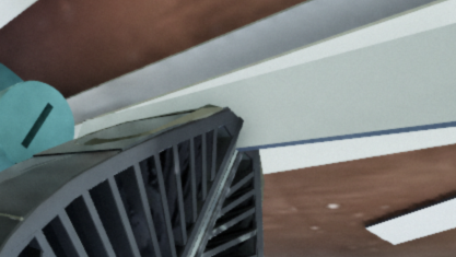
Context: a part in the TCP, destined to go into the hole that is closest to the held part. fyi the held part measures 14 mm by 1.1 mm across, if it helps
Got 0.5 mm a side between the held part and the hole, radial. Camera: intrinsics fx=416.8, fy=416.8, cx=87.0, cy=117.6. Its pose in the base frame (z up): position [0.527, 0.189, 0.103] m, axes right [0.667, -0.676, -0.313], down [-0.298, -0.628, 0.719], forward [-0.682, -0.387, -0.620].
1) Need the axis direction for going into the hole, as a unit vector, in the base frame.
[-0.98, 0.00, -0.20]
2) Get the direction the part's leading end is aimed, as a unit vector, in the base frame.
[-0.98, 0.01, -0.17]
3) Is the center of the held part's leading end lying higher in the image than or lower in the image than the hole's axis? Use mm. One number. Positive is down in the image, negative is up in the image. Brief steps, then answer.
Leading end at (75, 145), hole at (37, 124)
Gap along the axis ≈ 13.7 mm
Pushed straight in, it lands at (47, 150)
Its miss has a component of 27.0 px down in the image
Scale that way ≈ 3.58 px/mm
Offset = 27.0 / 3.58 = 7.5 mm
=> 7.5
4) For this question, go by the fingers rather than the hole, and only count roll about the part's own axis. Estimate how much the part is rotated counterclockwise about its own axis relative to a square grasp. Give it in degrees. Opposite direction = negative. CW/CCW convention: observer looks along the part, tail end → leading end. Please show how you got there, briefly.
Across its leading end, its midline runs from (65, 170) to (84, 122)
Square in the fingers, that would run from (62, 168) to (87, 125)
So it's rolled about 9° counterclockwise
=> 9
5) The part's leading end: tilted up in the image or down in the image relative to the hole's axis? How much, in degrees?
1° down
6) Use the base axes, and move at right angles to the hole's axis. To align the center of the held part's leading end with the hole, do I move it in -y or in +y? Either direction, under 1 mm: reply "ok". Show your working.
Move down in the image ≈ -7.5 mm, along [-0.14, -0.75, 0.65]
Move away from the camera ≈ -1.5 mm, along [0.15, -0.67, -0.73]
y: -7.5 × -0.75 + -1.5 × -0.67 = 6.6 mm
=> +y
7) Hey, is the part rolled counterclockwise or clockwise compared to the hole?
counterclockwise
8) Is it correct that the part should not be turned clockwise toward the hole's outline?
No
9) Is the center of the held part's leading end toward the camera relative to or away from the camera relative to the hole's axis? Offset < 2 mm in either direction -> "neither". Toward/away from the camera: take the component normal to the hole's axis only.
neither
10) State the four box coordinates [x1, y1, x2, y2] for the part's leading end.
[64, 121, 86, 171]
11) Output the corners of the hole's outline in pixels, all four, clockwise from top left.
(48, 102), (53, 107), (26, 148), (20, 144)
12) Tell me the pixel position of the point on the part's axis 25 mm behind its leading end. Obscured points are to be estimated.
(145, 132)
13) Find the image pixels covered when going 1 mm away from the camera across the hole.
3.1
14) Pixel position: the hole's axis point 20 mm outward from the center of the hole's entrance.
(78, 114)
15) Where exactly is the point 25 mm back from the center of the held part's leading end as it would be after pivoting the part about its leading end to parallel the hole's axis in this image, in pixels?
(144, 134)
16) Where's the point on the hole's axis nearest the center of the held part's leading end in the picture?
(64, 117)
